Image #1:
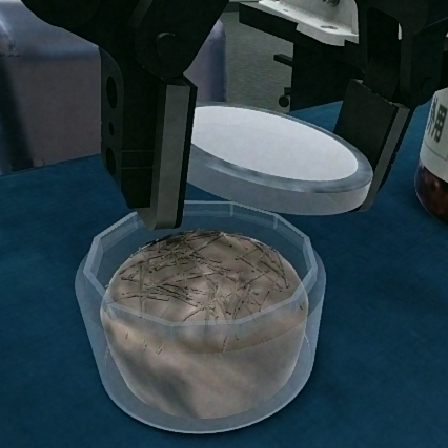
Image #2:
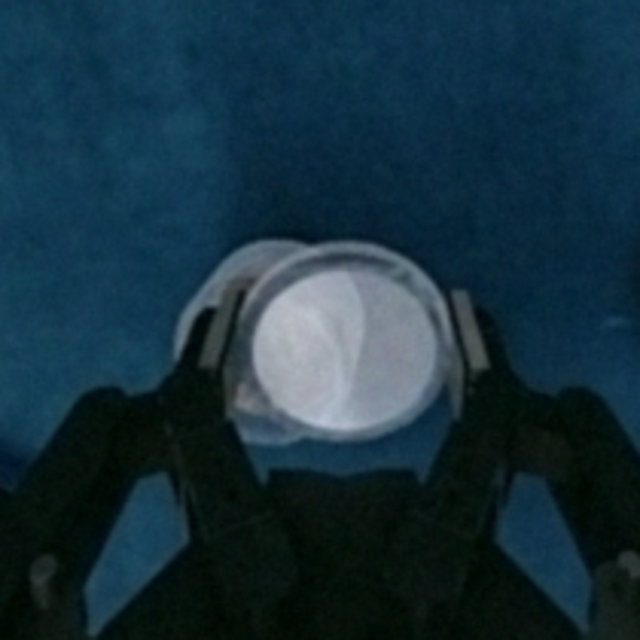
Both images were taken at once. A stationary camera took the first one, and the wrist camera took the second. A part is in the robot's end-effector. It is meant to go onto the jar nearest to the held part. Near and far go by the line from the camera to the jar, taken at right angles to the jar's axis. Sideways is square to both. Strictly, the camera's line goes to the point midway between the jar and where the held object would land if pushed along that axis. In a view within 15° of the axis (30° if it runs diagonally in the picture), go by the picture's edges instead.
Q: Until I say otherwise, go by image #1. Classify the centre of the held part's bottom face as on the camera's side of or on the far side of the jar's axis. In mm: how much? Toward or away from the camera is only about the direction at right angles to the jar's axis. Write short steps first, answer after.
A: Image #1: leading end at (266, 163), jar at (206, 252)
Image #2: leading end at (344, 337), jar at (257, 371)
Let g be the gap along the axis, d the offset away from image #1's camera, and s the offset to the right in image #1
s ≈ 15.8 mm
In image #1 it looks 25.6 mm out along the axis: 0.83 g + 0.56 d - 0.04 s = 25.6
In image #2 it looks -18.4 mm out along the axis: 0.62 g - 0.78 d + 0.07 s = -18.4
Solving: g = 9.6 mm, d = 32.6 mm
=> Far side, 32.6 mm

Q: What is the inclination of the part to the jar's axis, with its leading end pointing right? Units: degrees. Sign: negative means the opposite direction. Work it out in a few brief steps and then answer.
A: Leading end at (266, 163)
10 mm back along its center line: (273, 130)
If it were straight, that would be at (267, 129)
The difference has a component of 5.7 px right
At about 3.6 px/mm, that's 5.7 / 3.6 = 1.6 mm
Its rear end leans asin(1.6 / 10) = 9° that way, so its leading end points left
=> -9

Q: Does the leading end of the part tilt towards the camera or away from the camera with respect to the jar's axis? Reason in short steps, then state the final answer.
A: Leading end at (266, 163)
10 mm back along its center line: (273, 130)
If it were straight, that would be at (267, 129)
The difference has a component of 0.6 px away from the camera
At about 1.32 px/mm, that's 0.6 / 1.32 = 0.5 mm
Its rear end leans asin(0.5 / 10) = 3° that way, so its leading end points towards the camera
=> Towards
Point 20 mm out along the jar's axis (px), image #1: (202, 177)
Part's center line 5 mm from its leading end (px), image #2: (344, 348)
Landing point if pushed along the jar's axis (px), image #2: (349, 319)
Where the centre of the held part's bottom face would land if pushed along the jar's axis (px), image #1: (265, 193)
